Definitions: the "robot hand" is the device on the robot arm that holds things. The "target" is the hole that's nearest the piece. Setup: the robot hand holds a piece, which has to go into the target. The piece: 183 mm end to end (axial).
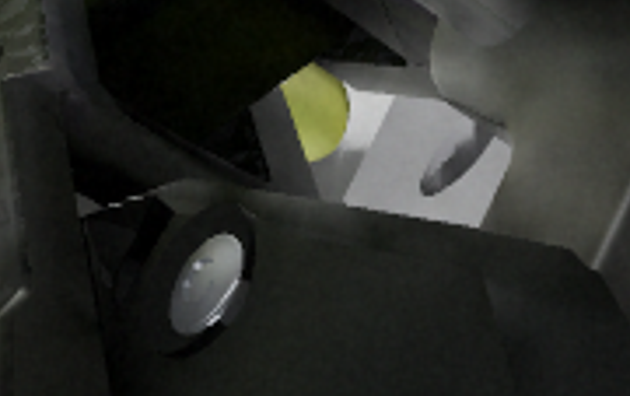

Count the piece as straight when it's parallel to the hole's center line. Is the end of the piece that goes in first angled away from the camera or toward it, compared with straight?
away
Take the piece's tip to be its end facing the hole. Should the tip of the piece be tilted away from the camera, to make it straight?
No
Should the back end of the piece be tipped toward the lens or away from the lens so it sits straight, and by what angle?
Away from the lens, 4.4°
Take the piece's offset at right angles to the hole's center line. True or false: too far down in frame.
True
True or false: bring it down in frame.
False
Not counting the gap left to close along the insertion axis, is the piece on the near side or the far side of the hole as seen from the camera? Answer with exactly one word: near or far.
far
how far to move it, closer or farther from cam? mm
closer, 4 mm
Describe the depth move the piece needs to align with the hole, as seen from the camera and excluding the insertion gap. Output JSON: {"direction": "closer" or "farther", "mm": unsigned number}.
{"direction": "closer", "mm": 4}
